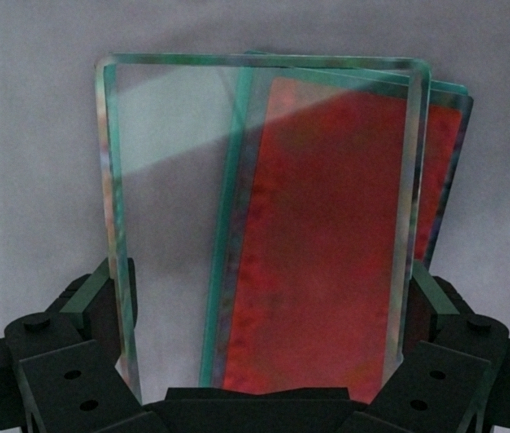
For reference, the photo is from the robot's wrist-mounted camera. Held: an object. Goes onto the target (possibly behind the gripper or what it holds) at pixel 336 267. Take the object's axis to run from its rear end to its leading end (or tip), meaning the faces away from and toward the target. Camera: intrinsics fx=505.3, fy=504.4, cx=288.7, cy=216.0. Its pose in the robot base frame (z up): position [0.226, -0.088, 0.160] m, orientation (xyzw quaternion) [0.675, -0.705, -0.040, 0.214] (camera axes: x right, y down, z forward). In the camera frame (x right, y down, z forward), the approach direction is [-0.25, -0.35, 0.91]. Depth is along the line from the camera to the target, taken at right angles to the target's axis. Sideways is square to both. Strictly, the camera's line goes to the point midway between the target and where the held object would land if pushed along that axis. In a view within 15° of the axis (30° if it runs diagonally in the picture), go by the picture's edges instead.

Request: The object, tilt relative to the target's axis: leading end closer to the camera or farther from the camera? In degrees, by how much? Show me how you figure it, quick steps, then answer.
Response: Leading end at [261, 294]
10 mm back along its center line: [261, 312]
If it were straight, that would be at [269, 312]
The difference has a component of 4.1 px closer to the camera
At about 3.22 px/mm, that's 4.1 / 3.22 = 1.3 mm
Its rear end leans asin(1.3 / 10) = 7° that way, so its leading end points farther from the camera
So: 7° farther
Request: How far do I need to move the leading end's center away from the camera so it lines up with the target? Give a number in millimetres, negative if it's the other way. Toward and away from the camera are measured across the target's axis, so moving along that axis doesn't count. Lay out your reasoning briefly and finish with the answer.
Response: Leading end at [261, 294], target at [336, 267]
Gap along the axis ≈ 19.6 mm
Pushed straight on, it lands at [249, 264]
Its miss has a component of 46.8 px closer to the camera
Scale that way ≈ 2.67 px/mm
Offset = 46.8 / 2.67 = 17.5 mm
So: 17.5
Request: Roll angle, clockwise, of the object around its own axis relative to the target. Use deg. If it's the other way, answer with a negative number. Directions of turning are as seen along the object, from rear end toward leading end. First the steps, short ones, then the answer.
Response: Across its leading end, its midline runs from [122, 294] to [398, 294]
Matched to the target, that would run from [122, 274] to [394, 313]
So it's rolled about 9° counterclockwise
So: -9
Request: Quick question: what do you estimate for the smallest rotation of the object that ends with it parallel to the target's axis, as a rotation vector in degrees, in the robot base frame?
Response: [12, -2, 0]
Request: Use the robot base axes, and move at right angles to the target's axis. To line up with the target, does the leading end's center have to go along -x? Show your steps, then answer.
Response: Move right ≈ 23.7 mm, along [0.46, -0.89, 0.00]
Move farther from the camera ≈ 17.5 mm, along [-0.89, -0.46, 0.00]
x: 23.7 × 0.46 + 17.5 × -0.89 = -4.7 mm
So: yes
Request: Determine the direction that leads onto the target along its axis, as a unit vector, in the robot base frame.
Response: [0.00, 0.00, -1.00]
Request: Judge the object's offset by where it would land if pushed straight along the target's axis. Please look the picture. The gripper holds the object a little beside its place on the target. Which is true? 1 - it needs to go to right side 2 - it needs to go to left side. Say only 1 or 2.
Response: 1
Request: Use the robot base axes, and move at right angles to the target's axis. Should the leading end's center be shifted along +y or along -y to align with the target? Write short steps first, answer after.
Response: Move right ≈ 23.7 mm, along [0.46, -0.89, 0.00]
Move farther from the camera ≈ 17.5 mm, along [-0.89, -0.46, 0.00]
y: 23.7 × -0.89 + 17.5 × -0.46 = -29.1 mm
So: -y
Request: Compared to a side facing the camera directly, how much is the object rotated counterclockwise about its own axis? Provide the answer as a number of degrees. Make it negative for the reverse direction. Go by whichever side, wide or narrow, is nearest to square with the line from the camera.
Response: 1
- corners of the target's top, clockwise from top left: [260, 59], [481, 99], [388, 414], [204, 420]
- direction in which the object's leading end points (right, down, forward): [-0.04, -0.32, 0.95]
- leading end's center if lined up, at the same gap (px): [357, 296]
